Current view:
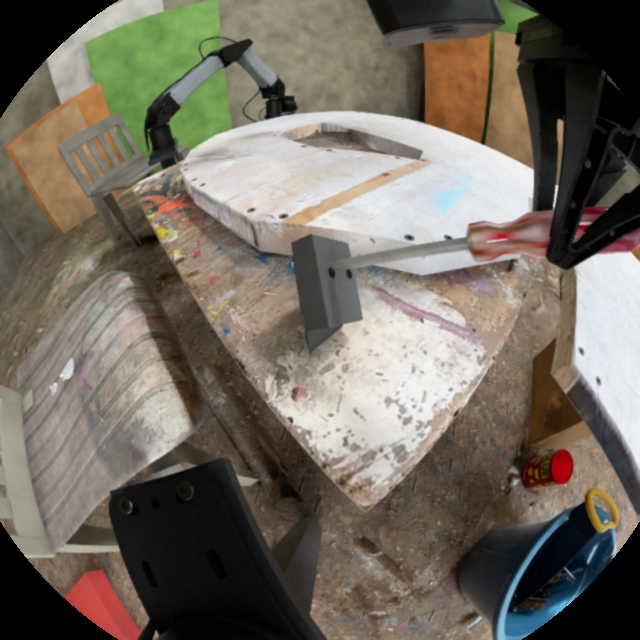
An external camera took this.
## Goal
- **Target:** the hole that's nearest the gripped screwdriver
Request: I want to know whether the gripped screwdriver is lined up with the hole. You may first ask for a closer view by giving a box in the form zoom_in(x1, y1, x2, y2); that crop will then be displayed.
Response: zoom_in(290, 210, 390, 310)
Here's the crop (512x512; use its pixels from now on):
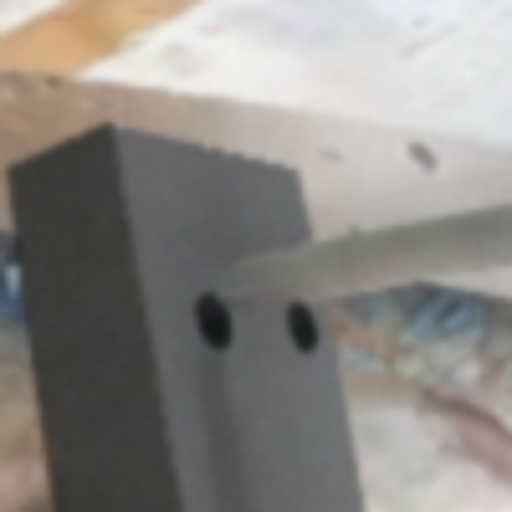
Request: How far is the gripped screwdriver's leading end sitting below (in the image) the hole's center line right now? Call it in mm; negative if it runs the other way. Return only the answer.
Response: -3
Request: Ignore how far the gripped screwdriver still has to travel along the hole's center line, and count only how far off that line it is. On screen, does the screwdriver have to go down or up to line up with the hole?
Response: Down
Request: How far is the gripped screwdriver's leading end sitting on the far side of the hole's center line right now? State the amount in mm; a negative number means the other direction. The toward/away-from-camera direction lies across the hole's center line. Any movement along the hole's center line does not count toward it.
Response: -2
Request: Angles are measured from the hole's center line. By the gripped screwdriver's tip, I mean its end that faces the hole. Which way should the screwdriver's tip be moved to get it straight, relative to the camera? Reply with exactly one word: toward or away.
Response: away
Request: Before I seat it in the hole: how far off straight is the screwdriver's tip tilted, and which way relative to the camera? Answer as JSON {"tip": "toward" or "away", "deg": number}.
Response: {"tip": "toward", "deg": 5}
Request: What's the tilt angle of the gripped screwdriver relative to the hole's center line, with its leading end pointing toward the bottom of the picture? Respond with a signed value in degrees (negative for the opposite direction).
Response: -5
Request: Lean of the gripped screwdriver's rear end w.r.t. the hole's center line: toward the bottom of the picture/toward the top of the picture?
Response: Down
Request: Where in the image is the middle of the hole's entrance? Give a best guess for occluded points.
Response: (214, 321)
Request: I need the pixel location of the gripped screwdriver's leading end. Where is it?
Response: (216, 291)
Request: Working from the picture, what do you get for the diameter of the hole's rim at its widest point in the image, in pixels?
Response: 60 px
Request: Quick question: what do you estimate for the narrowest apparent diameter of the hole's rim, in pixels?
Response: 32 px
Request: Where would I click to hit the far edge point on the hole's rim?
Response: (229, 316)
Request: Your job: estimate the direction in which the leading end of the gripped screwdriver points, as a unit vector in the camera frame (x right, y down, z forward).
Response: [-0.84, 0.08, 0.53]
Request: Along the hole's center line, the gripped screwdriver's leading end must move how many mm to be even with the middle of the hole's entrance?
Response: 3 mm
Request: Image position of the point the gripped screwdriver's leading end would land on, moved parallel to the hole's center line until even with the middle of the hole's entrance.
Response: (197, 297)
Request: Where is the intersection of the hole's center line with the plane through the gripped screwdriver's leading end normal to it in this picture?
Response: (233, 315)
